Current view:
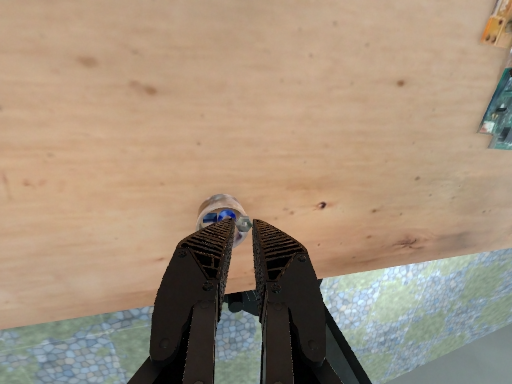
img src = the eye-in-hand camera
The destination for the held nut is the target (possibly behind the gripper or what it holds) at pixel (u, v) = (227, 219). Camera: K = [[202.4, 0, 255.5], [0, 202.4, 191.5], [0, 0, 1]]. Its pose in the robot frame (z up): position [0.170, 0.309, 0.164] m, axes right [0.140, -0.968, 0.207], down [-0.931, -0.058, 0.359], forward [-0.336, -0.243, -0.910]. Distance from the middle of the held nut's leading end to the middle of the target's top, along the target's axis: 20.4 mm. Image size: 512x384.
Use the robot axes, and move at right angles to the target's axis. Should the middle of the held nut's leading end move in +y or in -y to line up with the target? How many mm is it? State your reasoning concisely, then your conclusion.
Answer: Move right ≈ -12.9 mm, along [0.30, -0.95, 0.00]
Move away from the camera ≈ 5.4 mm, along [-0.95, -0.30, 0.00]
y: -12.9 × -0.95 + 5.4 × -0.3 = 10.6 mm
Answer: 10.6 mm +y

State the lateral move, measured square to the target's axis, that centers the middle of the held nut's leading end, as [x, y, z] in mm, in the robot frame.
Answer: [-9.0, 10.7, 0.0]

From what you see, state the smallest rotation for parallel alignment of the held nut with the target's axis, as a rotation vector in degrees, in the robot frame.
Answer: [10, -2, 0]

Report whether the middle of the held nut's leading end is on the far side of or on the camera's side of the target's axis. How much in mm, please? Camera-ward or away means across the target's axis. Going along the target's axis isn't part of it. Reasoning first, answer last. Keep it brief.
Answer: Leading end at [243, 222], target at [227, 219]
Gap along the axis ≈ 20.4 mm
Pushed straight on, it lands at [240, 210]
Its miss has a component of 5.5 px towards the camera
Scale that way ≈ 1.02 px/mm
Offset = 5.5 / 1.02 = 5.4 mm
Answer: 5.4 mm to the camera's side

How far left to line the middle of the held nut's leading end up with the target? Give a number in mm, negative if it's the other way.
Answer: 12.9

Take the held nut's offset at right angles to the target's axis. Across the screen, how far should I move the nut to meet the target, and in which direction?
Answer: 12.9 mm to the left

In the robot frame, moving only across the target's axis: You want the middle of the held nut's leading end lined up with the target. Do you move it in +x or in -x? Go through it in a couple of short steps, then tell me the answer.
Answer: Move right ≈ -12.9 mm, along [0.30, -0.95, 0.00]
Move away from the camera ≈ 5.4 mm, along [-0.95, -0.30, 0.00]
x: -12.9 × 0.3 + 5.4 × -0.95 = -9.0 mm
Answer: -x

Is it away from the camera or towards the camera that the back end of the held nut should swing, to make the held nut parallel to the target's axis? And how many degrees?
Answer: Hard to tell from this view: probably between 23° towards and 9° away. I'd look again from closer, or from another side.

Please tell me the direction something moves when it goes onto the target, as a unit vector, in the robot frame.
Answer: [0.00, 0.00, -1.00]
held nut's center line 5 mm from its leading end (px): [243, 225]
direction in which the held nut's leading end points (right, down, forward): [-0.04, -0.31, 0.95]
